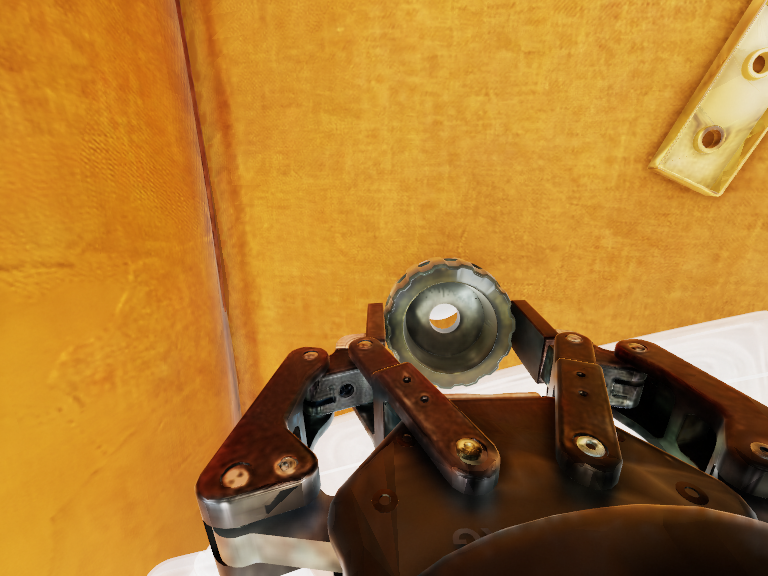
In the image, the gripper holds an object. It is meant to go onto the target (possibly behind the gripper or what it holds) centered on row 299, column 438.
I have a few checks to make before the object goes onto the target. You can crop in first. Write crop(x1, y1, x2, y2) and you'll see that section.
crop(330, 170, 530, 370)
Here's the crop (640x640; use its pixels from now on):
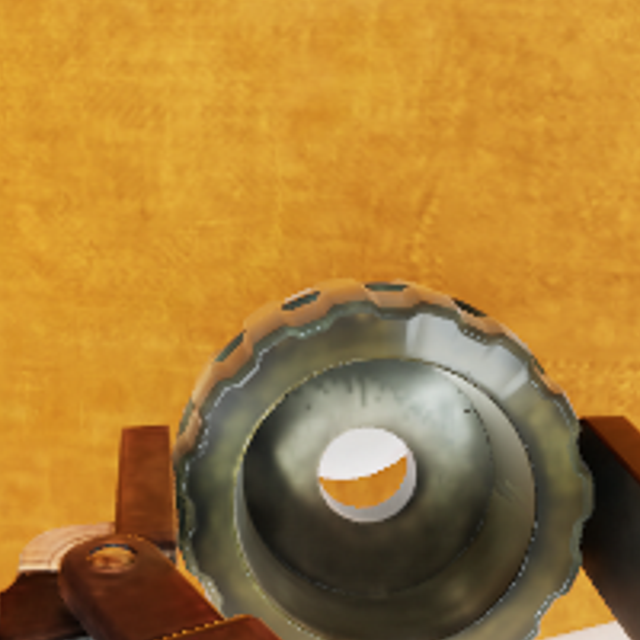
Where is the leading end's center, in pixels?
[360, 461]
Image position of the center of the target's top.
[347, 415]
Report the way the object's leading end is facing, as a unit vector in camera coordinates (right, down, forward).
[0.06, -0.14, 0.99]
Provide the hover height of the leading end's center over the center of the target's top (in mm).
12 mm
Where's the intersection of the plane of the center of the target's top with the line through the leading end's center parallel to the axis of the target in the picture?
[353, 434]
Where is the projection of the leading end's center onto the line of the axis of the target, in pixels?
[354, 442]
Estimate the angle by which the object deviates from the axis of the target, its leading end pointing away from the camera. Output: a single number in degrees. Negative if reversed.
+10
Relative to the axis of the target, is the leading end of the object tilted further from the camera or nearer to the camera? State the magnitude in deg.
Further, 10°
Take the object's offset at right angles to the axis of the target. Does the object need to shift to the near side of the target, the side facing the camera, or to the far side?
near
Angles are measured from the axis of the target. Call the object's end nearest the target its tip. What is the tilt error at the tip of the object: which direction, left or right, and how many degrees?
Left, 3°
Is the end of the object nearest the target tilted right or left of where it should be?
left
